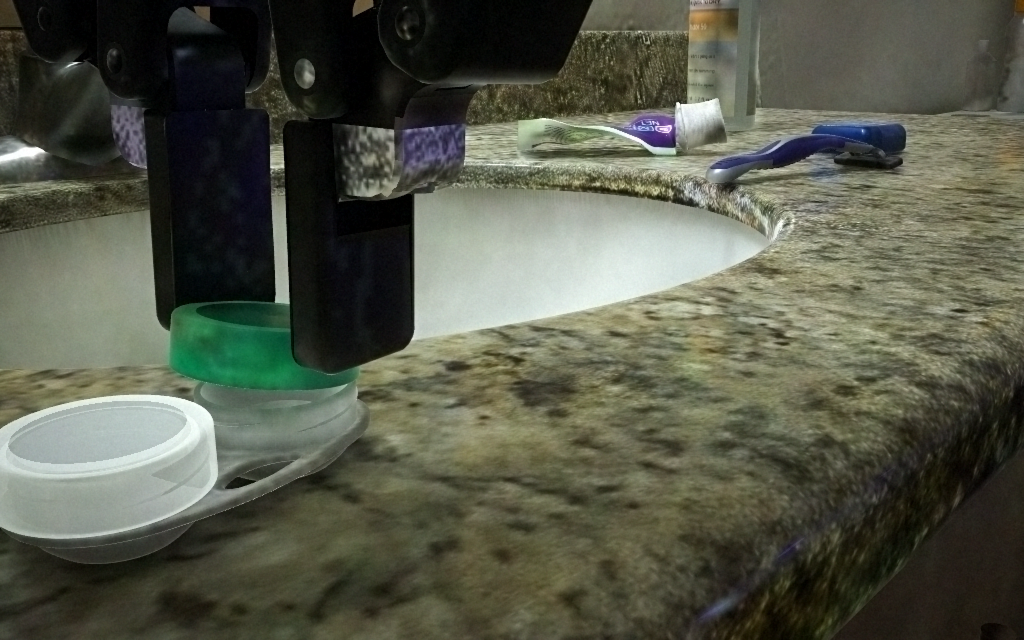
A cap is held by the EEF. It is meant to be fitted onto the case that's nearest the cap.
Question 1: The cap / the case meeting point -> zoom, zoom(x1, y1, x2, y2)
zoom(150, 220, 440, 510)
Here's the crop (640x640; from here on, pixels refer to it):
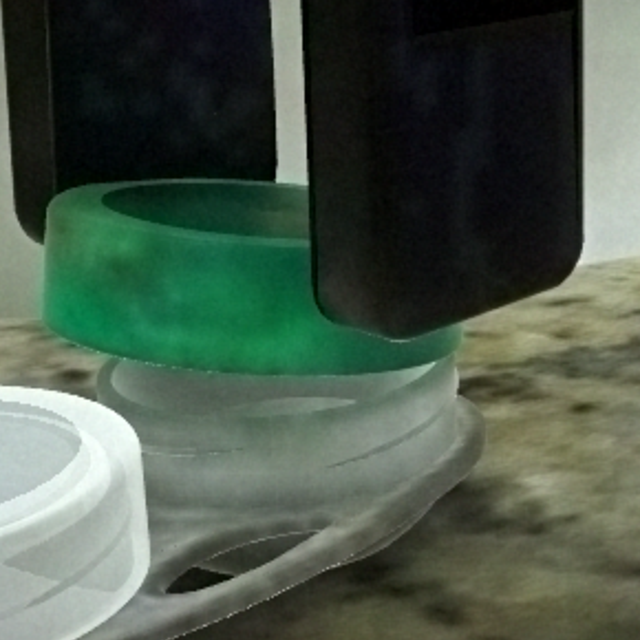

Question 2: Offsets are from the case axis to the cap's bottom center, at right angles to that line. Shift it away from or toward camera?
Away

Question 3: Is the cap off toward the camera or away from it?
toward

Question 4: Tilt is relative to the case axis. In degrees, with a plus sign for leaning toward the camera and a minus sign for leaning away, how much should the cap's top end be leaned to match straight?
+5°

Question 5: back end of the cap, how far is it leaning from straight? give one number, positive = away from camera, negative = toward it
+5°
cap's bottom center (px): [256, 328]
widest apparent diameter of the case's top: 358 px
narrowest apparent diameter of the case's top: 113 px
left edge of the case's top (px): [93, 375]
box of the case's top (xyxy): [95, 305, 452, 421]
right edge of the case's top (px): [454, 343]
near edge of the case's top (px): [283, 420]
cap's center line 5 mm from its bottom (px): [261, 263]
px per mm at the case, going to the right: 13.4
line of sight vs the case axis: 71°
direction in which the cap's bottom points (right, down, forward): [-0.11, 0.98, 0.15]
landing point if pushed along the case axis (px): [259, 369]
